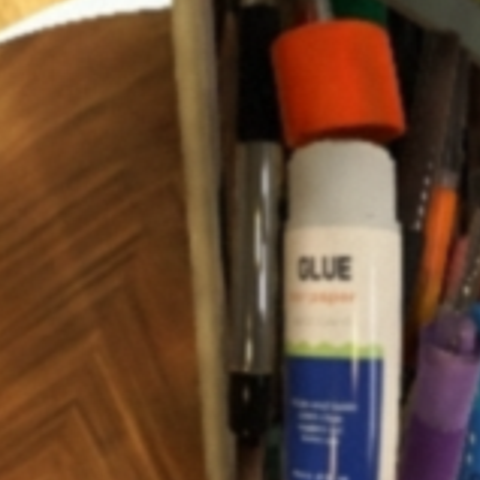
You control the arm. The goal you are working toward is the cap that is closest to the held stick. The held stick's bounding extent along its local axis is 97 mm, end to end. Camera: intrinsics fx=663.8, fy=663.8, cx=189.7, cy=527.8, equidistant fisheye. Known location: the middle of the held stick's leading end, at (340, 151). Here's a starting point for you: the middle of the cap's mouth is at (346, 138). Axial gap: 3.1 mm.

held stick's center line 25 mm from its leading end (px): (344, 255)
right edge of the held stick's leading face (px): (389, 151)
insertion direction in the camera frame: [-0.16, -0.93, -0.32]
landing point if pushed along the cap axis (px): (338, 139)
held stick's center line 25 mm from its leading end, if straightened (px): (356, 255)

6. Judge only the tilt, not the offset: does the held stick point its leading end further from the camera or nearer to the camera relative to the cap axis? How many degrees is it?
5.2 deg further

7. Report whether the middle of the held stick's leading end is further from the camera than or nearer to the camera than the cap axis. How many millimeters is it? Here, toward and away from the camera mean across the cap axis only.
Hard to tell from this view: probably between 2.0 mm nearer and 12.0 mm further. A closer look or another angle would help.

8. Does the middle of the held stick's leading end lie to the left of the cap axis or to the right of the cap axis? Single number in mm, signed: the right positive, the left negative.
-1.9

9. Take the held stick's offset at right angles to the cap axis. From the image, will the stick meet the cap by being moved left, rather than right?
No

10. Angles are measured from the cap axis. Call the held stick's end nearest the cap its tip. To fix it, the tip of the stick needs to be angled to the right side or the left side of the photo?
It needs to be angled to the left side.

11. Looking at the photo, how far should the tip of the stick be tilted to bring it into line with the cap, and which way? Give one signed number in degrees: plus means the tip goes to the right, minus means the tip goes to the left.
-6.4°
